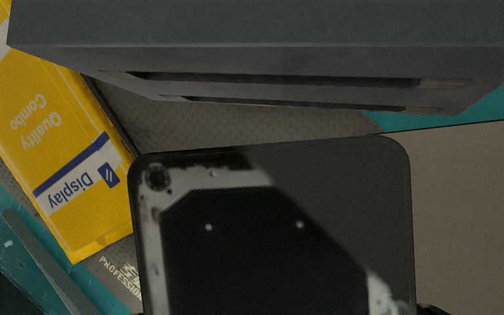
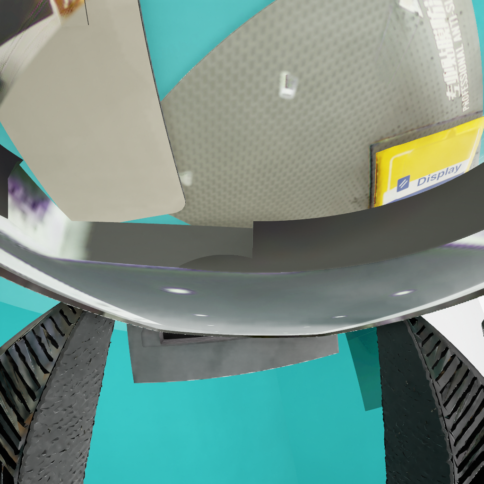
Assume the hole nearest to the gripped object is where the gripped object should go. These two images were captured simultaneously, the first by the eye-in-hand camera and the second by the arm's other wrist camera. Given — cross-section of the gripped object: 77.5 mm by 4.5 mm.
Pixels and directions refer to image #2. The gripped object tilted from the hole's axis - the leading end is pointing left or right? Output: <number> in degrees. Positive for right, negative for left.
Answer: 10

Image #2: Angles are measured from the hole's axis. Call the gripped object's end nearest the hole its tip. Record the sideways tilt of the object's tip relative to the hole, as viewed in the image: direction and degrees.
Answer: Right, 10°

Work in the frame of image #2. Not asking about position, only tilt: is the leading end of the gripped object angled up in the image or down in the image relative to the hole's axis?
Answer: Down

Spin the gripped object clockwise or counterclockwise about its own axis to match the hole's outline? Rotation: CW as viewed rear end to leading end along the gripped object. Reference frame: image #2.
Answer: Counterclockwise

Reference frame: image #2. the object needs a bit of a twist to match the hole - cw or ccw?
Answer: ccw

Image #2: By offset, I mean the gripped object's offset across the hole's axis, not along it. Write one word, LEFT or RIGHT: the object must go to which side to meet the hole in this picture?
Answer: RIGHT

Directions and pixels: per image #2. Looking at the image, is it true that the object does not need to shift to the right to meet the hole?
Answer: No

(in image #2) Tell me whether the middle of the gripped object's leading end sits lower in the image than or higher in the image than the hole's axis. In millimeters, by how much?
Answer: 0.3 mm higher
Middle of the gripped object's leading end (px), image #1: (256, 143)
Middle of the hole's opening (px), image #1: (257, 79)
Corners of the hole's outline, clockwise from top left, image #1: (123, 71), (423, 78), (418, 88), (141, 79)
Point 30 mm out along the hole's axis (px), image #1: (245, 187)
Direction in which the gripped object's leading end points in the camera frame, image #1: [-0.09, -0.99, -0.10]
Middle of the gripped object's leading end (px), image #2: (241, 332)
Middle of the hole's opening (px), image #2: (237, 329)
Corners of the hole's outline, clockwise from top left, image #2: (158, 327), (305, 311), (307, 326), (160, 344)
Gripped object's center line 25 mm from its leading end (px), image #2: (244, 329)
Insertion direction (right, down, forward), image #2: [-0.22, 0.24, 0.95]
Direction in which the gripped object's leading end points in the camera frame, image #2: [-0.05, 0.40, 0.91]
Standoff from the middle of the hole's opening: 17.8 mm
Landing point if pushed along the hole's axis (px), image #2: (234, 329)
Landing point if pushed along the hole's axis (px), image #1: (263, 79)

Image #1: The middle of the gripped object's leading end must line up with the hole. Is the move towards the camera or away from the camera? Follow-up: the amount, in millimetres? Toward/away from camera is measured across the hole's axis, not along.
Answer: 0.1 mm away

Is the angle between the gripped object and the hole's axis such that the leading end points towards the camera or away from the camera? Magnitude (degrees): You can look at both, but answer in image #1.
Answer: 7 deg towards

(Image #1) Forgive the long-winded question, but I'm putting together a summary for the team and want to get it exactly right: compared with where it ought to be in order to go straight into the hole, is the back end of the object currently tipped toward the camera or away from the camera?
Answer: Away
